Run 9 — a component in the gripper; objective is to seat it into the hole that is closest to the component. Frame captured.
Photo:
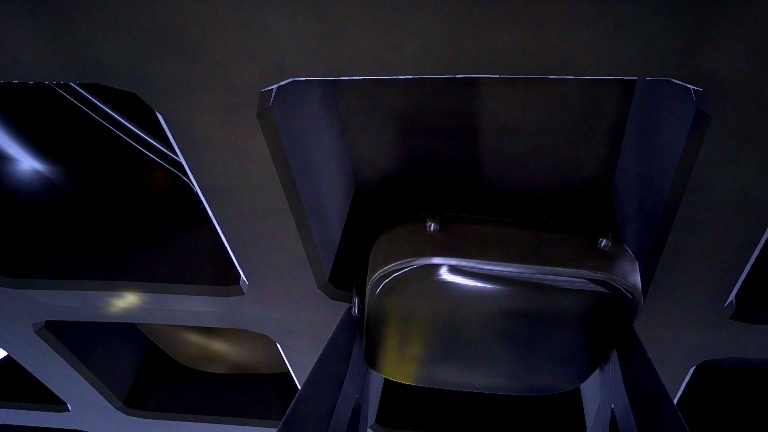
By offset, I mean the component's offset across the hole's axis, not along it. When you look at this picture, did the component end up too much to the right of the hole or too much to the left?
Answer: right
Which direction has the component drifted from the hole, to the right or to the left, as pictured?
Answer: It has drifted to the right.
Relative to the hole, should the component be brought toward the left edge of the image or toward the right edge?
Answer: It should be brought toward the left edge.
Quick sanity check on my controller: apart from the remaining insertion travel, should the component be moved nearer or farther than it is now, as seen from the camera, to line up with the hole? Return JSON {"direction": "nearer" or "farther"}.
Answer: {"direction": "nearer"}
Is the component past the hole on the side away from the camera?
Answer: Yes
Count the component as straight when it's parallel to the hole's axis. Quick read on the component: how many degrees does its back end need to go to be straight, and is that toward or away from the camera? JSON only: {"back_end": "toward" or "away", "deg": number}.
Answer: {"back_end": "toward", "deg": 3}
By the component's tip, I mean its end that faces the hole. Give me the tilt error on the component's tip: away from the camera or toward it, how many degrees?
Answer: Toward the camera, 3°
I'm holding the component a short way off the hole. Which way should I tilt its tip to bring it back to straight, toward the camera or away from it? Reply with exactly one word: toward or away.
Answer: away
